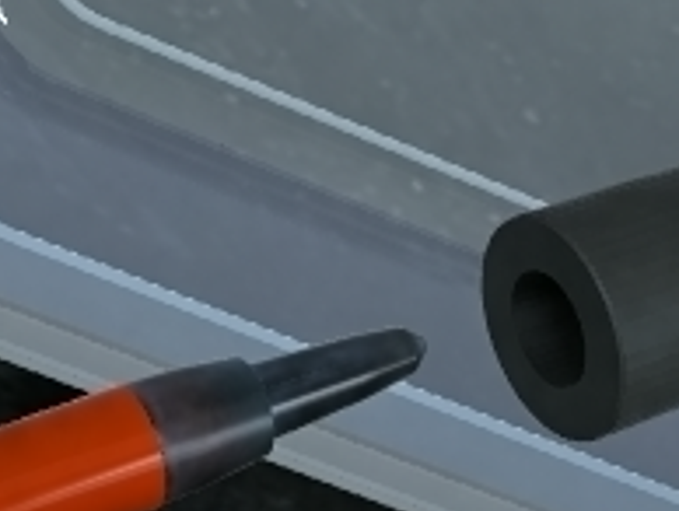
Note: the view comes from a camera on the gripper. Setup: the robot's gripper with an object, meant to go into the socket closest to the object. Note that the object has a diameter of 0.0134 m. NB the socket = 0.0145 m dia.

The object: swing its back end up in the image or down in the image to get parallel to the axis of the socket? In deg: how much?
1 degree up
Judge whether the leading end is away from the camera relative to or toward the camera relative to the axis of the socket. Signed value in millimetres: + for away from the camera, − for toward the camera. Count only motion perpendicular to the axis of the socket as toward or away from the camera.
-3
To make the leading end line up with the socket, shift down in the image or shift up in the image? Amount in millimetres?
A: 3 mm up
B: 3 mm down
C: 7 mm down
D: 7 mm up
B
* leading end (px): (422, 343)
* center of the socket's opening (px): (547, 329)
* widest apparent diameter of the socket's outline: 124 px
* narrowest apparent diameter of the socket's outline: 64 px
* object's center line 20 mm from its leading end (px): (270, 398)
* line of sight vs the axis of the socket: 58 degrees
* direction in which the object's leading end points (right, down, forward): [0.85, -0.22, 0.48]
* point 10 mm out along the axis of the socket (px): (478, 353)
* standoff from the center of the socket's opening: 18 mm
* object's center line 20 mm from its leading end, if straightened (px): (268, 396)
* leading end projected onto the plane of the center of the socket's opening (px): (553, 298)
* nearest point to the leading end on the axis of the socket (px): (418, 374)
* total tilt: 1 degree
